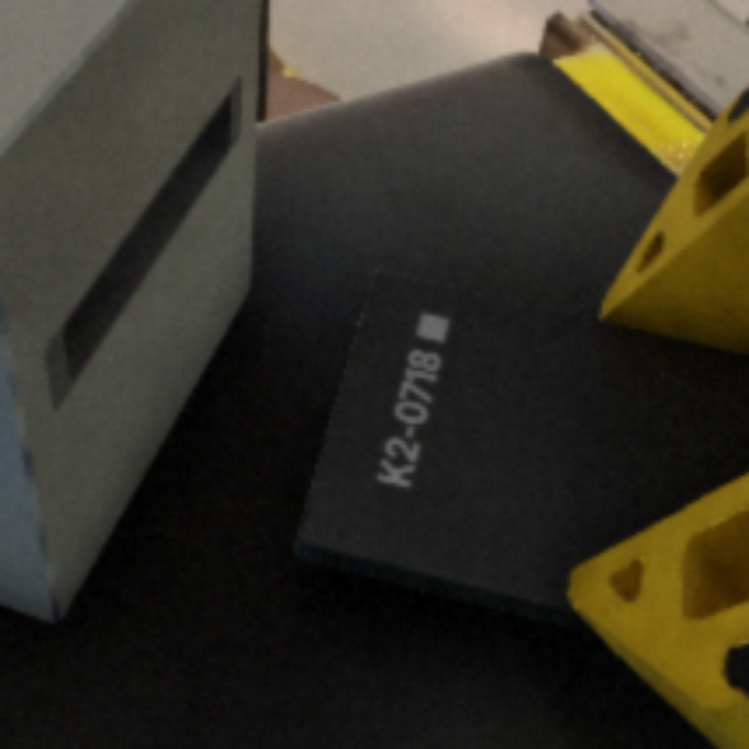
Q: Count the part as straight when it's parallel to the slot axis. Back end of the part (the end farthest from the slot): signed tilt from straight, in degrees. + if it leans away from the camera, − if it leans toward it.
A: 3°
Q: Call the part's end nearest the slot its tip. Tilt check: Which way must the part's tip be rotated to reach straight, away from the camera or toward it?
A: The tip must be rotated 3° away from the camera.
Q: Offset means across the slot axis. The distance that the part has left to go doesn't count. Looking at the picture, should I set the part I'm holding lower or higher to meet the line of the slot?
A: higher
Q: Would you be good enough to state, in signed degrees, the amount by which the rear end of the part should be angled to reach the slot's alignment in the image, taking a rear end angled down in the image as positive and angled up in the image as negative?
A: +4°
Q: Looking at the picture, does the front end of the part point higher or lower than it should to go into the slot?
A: lower
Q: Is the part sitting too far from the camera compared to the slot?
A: Yes
